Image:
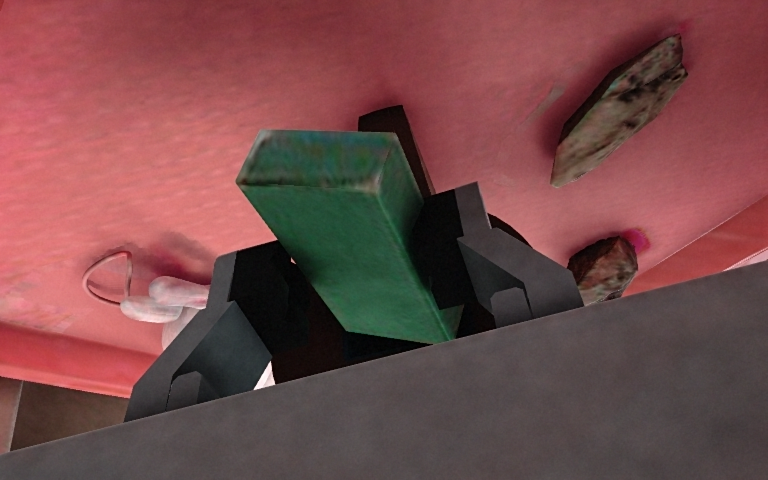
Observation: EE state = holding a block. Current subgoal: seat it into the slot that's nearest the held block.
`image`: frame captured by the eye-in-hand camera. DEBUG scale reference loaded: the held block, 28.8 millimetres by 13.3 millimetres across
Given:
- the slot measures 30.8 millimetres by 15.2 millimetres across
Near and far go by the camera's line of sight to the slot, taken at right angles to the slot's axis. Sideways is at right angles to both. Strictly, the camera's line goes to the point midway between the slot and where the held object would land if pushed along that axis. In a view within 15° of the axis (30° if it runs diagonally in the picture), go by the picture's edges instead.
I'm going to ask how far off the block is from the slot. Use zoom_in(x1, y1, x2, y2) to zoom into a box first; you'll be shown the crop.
zoom_in(240, 110, 550, 420)
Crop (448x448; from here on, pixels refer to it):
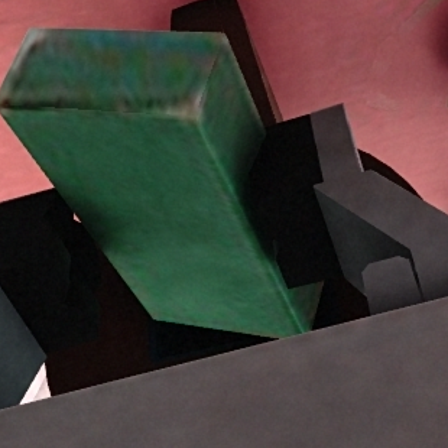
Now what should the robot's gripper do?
Turn the block 22° anticlockwise, as seen from its rear end. Then push it straight in.
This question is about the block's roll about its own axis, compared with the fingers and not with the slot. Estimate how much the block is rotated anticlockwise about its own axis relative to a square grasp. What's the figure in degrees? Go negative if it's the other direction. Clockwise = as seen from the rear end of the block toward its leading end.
-24
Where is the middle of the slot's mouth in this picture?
(238, 301)
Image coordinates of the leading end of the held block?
(238, 297)
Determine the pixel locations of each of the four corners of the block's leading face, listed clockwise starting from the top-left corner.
(174, 255), (327, 274), (308, 345), (151, 320)
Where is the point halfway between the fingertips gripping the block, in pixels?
(168, 184)
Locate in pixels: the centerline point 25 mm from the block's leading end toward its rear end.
(194, 222)
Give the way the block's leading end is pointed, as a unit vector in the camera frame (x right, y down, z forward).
[0.29, 0.55, 0.79]
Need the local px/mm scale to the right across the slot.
5.8
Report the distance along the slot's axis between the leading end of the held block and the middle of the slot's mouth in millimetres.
1 mm
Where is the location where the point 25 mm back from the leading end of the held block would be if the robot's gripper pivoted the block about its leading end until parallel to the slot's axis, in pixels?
(195, 222)
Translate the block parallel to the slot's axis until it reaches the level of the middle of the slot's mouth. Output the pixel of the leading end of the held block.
(240, 300)
